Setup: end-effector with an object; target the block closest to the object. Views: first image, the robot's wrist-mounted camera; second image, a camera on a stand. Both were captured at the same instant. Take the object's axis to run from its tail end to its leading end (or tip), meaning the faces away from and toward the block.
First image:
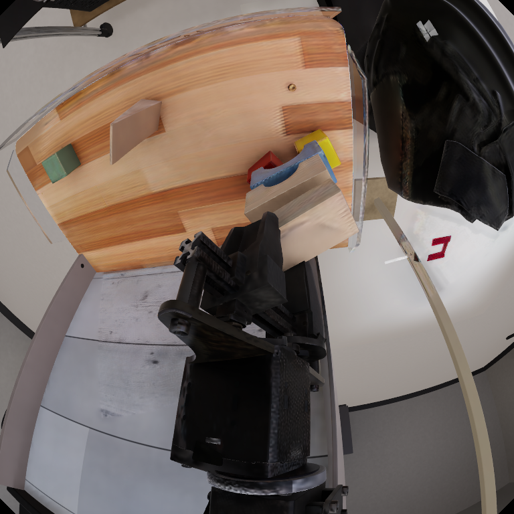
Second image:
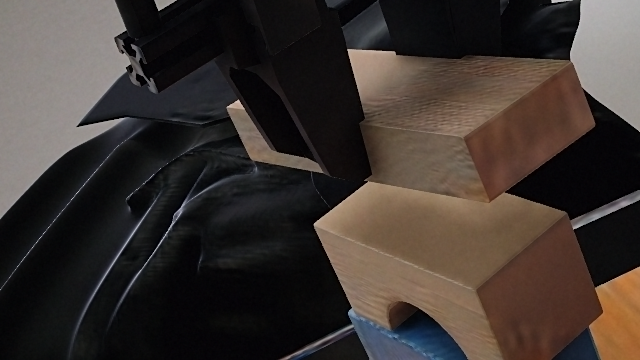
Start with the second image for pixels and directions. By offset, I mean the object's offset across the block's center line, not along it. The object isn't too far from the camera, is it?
No, it isn't.
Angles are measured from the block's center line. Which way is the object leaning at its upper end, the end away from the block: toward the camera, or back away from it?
Back away from it
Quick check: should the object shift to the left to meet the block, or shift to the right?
It should shift to the left.
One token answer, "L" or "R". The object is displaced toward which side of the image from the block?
R
